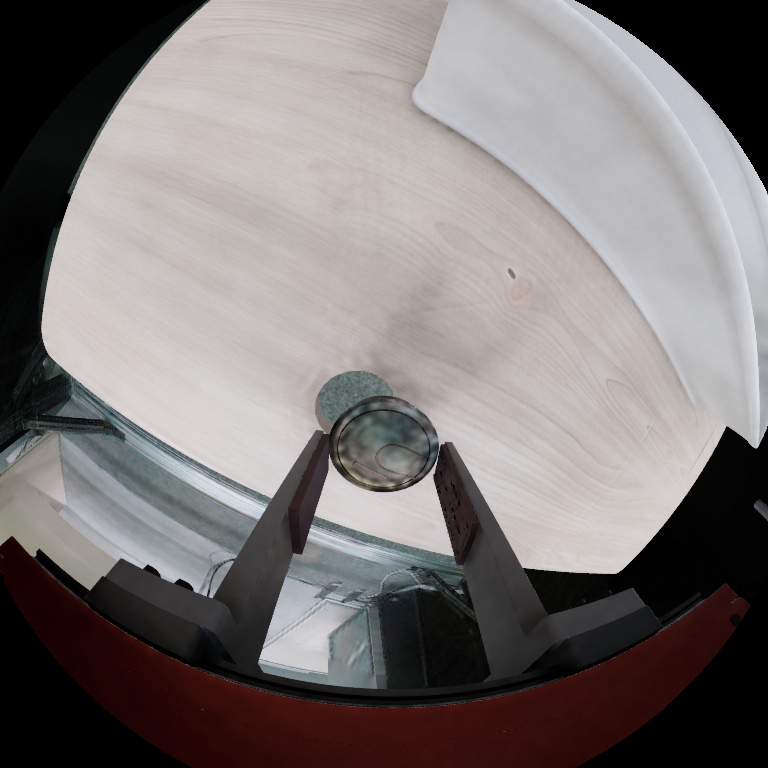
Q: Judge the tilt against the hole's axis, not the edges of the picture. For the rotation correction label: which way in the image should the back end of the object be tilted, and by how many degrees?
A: Right, 7°
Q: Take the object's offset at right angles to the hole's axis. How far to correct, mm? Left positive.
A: 11.9 mm
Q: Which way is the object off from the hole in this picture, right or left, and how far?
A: Right, 11.9 mm
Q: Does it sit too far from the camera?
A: Yes.
